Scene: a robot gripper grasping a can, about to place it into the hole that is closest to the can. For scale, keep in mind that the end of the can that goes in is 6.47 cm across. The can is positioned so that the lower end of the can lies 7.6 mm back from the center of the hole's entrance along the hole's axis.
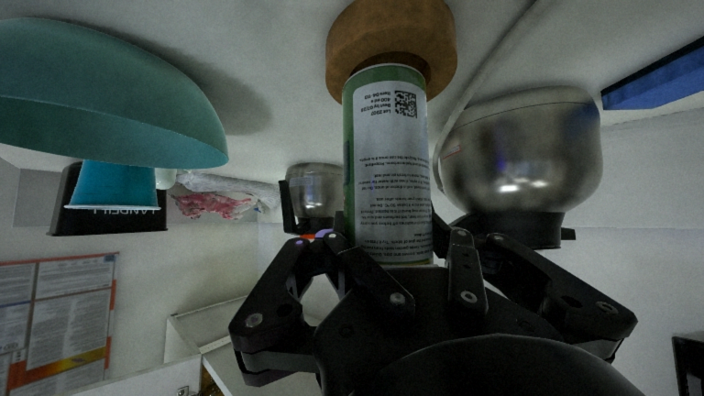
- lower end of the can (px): [382, 91]
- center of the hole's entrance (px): [387, 84]
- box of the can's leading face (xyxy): [342, 61, 425, 111]
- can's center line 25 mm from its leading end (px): [383, 121]
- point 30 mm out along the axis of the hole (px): [388, 119]
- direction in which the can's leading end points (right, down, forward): [-0.01, -1.00, 0.08]
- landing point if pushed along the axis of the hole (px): [382, 82]
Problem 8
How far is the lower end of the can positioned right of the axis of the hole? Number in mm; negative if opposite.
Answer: -4.4
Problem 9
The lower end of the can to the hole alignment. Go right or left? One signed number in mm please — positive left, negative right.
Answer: -4.4
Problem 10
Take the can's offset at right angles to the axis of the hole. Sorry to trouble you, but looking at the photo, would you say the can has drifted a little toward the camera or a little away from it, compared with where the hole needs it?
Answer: toward
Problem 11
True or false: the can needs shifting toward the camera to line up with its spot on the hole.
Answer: False
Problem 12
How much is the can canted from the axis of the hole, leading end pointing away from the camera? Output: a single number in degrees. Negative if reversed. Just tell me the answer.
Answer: -1
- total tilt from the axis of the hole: 1°
